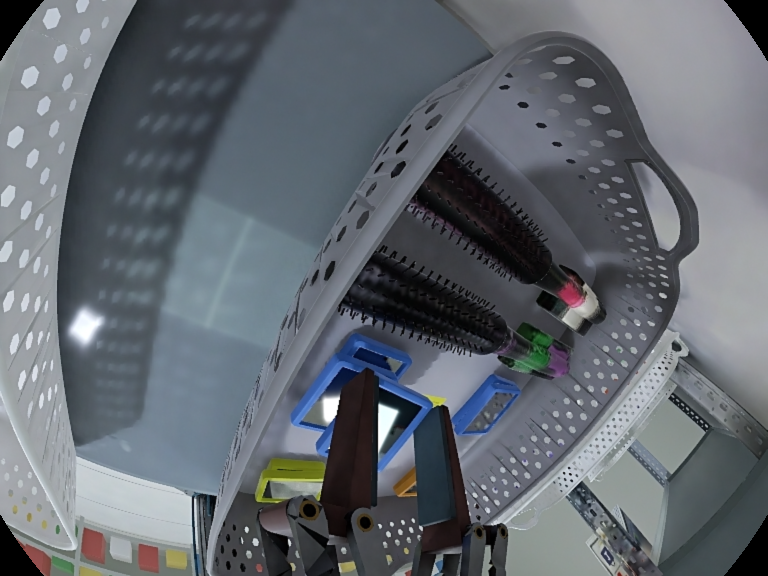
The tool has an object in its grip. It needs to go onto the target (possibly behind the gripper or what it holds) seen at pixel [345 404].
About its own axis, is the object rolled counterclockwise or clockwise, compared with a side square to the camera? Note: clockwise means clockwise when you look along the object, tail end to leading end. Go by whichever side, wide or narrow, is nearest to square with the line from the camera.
counterclockwise

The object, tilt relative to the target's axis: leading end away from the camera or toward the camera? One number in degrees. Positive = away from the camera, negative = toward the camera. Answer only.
16

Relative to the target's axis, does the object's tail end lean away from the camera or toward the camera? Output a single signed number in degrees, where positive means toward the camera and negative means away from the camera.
16

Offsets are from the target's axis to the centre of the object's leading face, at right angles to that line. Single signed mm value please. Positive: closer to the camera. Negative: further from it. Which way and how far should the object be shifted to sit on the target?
4.1

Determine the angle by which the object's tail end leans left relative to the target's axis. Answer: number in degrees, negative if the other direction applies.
0
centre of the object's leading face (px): [372, 422]
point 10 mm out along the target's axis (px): [350, 418]
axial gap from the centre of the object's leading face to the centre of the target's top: 15.3 mm
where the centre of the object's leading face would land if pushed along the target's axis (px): [363, 402]
